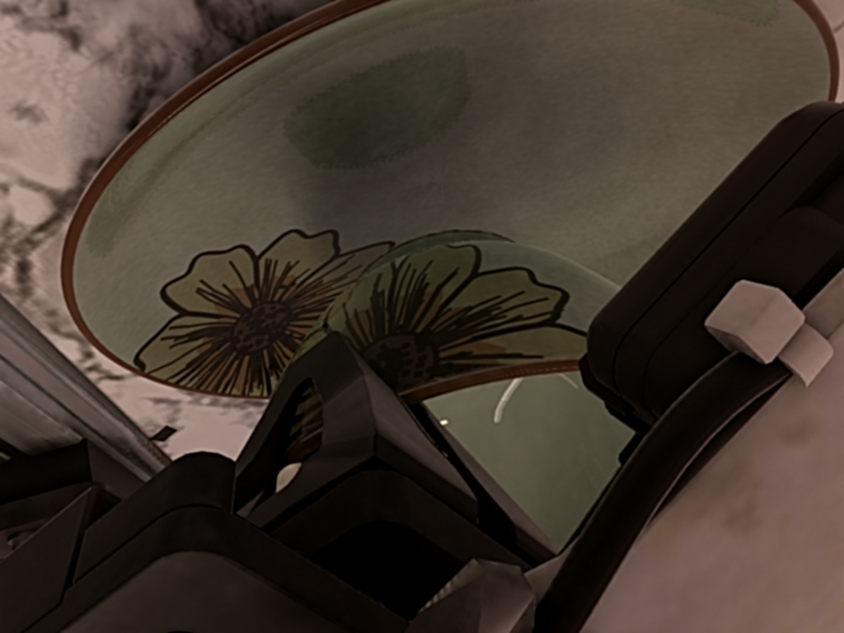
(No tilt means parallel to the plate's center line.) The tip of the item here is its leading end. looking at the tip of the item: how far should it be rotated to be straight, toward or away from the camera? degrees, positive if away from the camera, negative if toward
-12°

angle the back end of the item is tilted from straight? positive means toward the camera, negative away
+12°

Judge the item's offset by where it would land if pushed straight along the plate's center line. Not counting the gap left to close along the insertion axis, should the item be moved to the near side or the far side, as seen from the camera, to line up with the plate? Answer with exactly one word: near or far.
near

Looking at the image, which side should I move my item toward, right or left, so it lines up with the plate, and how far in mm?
Right, 9 mm

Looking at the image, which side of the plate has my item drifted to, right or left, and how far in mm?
Left, 9 mm

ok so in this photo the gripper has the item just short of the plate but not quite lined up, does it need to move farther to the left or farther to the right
farther to the right

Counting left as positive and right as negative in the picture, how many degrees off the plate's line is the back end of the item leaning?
3°

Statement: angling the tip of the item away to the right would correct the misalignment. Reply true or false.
false

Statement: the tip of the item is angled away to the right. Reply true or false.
true
